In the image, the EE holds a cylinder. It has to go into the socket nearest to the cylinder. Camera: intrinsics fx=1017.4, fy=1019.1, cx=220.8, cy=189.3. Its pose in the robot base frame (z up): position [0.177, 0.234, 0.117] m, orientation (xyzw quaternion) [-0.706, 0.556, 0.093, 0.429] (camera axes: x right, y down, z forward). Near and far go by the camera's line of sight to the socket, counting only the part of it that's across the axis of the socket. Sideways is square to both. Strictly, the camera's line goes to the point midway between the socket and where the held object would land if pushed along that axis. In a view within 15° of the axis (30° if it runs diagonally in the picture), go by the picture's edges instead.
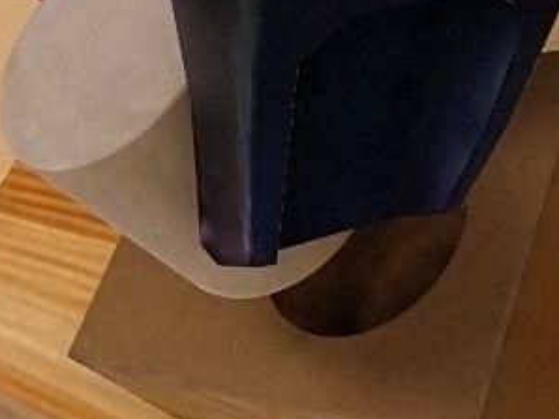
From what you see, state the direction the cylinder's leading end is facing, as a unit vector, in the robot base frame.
[0.04, 0.09, -1.00]
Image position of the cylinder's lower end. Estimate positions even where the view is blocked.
(270,186)
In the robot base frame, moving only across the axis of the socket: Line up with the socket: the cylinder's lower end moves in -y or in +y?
-y
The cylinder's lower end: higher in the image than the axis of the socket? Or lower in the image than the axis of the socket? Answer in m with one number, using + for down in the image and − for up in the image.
0.0033
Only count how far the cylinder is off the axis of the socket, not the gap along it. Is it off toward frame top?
No
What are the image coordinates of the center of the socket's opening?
(359,229)
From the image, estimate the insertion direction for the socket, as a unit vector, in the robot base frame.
[0.00, 0.00, -1.00]
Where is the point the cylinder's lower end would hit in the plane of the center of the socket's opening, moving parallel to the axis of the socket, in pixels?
(339,247)
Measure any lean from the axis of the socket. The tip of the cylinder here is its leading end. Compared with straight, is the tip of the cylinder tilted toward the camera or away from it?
The tip is tilted 5° away from the camera.
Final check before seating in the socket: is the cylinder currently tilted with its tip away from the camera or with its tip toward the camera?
It is tilted with its tip 5° away from the camera.
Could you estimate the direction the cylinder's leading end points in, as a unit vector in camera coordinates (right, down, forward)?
[0.56, 0.46, 0.69]
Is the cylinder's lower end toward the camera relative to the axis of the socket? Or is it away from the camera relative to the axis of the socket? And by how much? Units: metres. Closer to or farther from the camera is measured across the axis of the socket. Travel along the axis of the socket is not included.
0.0005 m away
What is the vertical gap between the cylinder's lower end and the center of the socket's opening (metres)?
0.0150
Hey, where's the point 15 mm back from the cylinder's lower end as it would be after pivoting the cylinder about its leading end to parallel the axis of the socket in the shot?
(188,114)
